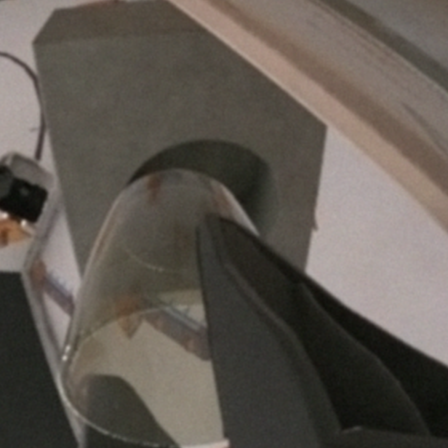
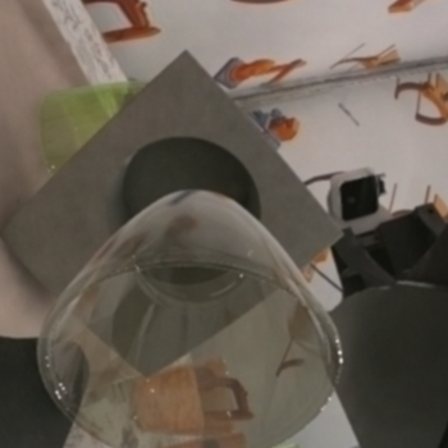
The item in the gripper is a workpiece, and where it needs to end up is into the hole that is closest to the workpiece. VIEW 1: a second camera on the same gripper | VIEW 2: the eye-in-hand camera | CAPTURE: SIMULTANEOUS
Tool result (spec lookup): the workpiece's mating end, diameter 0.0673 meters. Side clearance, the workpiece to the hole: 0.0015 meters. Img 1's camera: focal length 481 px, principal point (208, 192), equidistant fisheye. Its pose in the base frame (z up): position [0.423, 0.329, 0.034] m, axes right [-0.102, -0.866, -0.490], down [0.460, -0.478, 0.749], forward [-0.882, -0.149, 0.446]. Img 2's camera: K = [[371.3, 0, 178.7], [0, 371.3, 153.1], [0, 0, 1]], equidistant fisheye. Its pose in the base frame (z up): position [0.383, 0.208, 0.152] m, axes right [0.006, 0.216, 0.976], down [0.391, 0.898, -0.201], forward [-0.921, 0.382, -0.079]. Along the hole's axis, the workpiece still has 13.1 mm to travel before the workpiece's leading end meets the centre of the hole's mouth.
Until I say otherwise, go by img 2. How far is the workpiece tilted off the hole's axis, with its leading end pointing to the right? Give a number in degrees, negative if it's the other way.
0.2
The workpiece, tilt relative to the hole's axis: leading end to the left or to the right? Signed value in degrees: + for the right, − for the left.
0.2
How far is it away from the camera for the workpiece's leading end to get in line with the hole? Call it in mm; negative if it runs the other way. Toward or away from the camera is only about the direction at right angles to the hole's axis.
-11
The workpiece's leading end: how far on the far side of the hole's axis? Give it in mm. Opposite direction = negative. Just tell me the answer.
11
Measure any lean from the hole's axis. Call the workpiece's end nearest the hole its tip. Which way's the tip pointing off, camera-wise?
Toward the camera.
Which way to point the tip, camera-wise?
Away from the camera.
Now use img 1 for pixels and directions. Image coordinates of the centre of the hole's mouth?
(201, 210)
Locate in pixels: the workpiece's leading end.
(175, 226)
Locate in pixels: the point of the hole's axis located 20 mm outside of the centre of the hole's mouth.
(207, 240)
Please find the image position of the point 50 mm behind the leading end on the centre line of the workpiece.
(181, 316)
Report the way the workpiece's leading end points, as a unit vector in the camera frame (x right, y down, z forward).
[-0.09, -0.54, 0.84]
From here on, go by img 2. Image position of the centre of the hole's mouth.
(182, 215)
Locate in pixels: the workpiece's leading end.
(195, 250)
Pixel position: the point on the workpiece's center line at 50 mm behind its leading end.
(192, 321)
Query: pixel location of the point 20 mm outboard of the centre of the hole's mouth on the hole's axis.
(180, 230)
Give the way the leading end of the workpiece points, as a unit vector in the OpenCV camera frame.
[0.06, -0.20, 0.98]
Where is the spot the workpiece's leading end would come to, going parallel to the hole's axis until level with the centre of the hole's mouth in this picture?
(195, 239)
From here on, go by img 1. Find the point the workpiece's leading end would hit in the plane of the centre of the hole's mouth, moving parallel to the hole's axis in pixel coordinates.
(172, 207)
